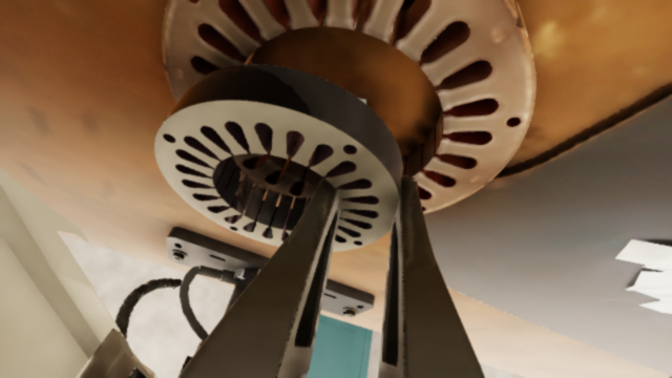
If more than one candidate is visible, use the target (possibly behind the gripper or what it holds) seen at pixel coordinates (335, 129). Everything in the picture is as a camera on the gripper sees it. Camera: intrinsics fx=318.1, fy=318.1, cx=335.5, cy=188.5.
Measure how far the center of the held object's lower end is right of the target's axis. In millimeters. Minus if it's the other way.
-12.5
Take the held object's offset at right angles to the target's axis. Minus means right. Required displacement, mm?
-12.5 mm
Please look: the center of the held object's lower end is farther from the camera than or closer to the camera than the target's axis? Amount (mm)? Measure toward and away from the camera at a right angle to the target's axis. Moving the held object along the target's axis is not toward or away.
farther, 16.1 mm
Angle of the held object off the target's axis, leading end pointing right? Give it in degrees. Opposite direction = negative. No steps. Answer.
-1
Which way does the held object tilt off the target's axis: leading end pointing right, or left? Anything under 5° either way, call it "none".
none
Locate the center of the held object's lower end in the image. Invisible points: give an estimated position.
(290, 162)
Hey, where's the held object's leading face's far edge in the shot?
(277, 213)
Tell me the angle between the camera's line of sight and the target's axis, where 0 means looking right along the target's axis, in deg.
45°
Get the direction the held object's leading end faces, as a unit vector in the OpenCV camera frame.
[0.18, -0.80, 0.57]
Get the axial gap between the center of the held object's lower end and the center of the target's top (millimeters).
9.7 mm
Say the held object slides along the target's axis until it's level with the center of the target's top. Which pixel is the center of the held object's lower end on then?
(296, 145)
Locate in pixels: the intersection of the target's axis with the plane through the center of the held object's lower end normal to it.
(330, 147)
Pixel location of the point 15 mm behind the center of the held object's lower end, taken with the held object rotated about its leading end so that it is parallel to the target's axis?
(279, 193)
